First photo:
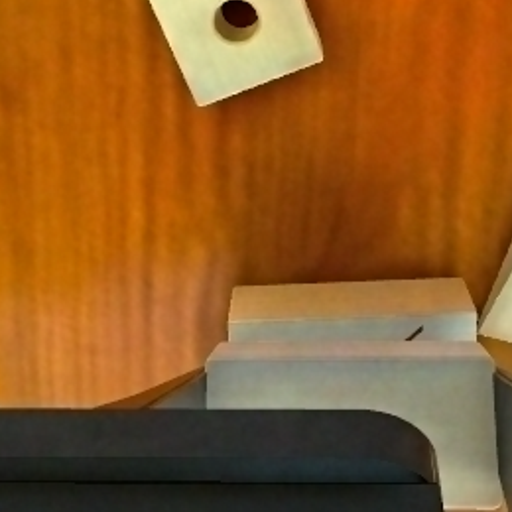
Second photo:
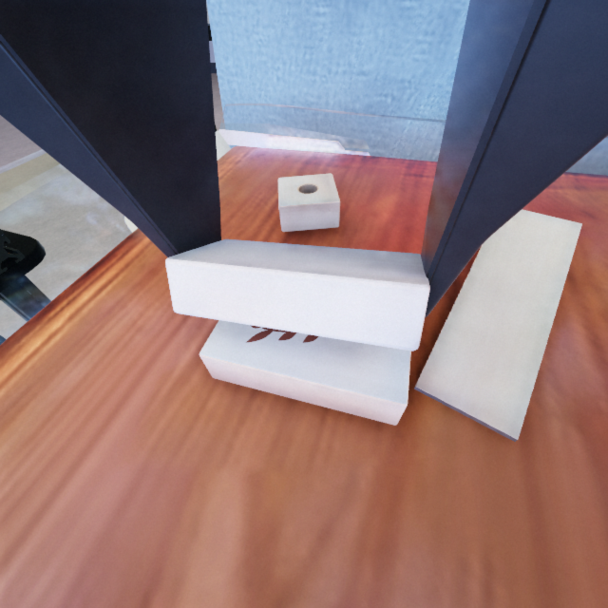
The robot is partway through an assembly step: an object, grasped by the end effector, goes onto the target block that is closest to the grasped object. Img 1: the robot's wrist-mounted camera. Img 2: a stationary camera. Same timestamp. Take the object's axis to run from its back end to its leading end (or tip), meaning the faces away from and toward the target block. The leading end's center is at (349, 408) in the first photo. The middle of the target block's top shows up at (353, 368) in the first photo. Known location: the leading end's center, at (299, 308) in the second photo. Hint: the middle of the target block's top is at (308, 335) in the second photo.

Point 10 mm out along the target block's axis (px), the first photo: (357, 399)
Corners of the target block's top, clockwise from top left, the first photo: (226, 321), (479, 310), (474, 413), (231, 426)
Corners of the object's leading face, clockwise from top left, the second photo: (170, 314), (228, 281), (414, 303), (419, 354)
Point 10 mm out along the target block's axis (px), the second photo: (306, 315)
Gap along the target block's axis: 12.3 mm
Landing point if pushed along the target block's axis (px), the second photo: (301, 334)
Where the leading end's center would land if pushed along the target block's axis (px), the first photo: (345, 369)
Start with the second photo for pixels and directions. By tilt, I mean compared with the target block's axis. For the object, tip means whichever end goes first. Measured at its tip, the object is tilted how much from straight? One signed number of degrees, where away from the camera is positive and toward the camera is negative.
-25.7°
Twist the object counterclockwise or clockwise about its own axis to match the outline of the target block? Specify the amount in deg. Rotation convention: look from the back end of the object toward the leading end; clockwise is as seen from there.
Counterclockwise, 0.7°
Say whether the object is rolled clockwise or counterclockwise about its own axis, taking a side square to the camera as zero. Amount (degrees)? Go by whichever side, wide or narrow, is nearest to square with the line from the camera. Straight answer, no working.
Clockwise, 18.0°
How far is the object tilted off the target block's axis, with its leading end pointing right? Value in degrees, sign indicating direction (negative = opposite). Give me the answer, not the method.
-5.1
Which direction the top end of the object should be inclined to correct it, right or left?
It should be inclined to the left.
